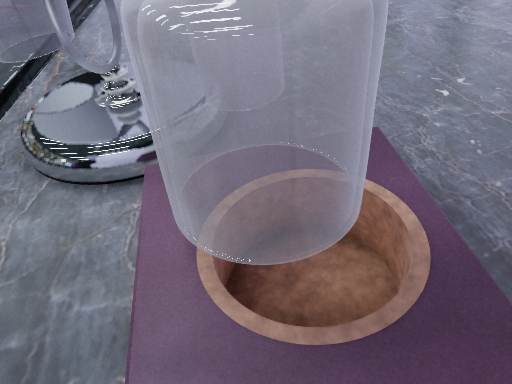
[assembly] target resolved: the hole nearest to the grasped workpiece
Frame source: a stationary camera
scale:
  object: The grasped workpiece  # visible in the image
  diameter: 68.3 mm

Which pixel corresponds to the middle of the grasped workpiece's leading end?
(266, 193)

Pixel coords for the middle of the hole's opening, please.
(308, 238)

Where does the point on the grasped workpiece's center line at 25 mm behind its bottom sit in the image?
(262, 135)

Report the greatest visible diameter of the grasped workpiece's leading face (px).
188

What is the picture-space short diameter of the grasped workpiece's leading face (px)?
123

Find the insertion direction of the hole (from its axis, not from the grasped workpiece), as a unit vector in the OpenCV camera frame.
[0.09, 0.76, 0.65]

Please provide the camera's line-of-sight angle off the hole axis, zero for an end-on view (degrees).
42.6

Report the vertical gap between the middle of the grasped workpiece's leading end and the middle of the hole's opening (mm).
10.7

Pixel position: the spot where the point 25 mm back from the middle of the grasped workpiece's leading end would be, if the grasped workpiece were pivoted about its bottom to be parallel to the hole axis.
(260, 135)

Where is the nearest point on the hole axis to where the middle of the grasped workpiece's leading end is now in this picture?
(308, 216)

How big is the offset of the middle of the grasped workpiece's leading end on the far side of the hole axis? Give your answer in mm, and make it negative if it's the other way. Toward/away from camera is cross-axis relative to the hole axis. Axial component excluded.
13.3

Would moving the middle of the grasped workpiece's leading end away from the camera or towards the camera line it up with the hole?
Towards

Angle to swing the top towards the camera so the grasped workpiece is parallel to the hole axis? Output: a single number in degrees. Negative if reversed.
0.8

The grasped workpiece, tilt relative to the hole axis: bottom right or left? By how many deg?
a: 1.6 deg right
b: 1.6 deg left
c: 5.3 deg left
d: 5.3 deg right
b

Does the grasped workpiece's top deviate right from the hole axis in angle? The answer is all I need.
Yes
